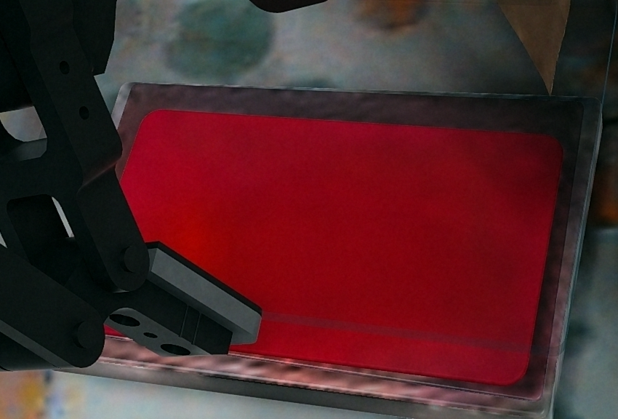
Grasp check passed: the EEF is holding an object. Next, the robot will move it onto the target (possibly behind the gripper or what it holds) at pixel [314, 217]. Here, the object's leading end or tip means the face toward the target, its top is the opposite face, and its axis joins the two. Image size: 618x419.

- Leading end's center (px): (309, 148)
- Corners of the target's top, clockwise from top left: (133, 70), (586, 100), (540, 399), (45, 332)
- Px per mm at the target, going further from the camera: 3.5
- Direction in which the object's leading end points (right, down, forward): [0.21, 0.43, 0.88]
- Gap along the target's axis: 27 mm
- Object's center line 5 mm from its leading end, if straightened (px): (305, 136)
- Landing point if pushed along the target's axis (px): (332, 207)

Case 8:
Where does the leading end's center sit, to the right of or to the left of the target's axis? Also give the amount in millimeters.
5 mm right

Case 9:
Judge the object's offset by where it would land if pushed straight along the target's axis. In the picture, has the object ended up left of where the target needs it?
No

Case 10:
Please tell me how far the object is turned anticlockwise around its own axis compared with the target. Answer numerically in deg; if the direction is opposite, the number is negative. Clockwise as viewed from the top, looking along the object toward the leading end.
1.1

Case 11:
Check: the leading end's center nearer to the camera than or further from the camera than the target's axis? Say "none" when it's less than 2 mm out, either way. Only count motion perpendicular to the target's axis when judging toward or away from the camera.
none

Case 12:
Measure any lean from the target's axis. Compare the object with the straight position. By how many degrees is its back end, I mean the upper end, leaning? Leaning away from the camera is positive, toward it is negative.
-4.8°

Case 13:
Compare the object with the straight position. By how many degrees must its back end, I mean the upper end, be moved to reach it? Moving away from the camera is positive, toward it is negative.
+4.8°

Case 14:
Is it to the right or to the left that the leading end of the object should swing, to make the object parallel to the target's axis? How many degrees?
0.6° right
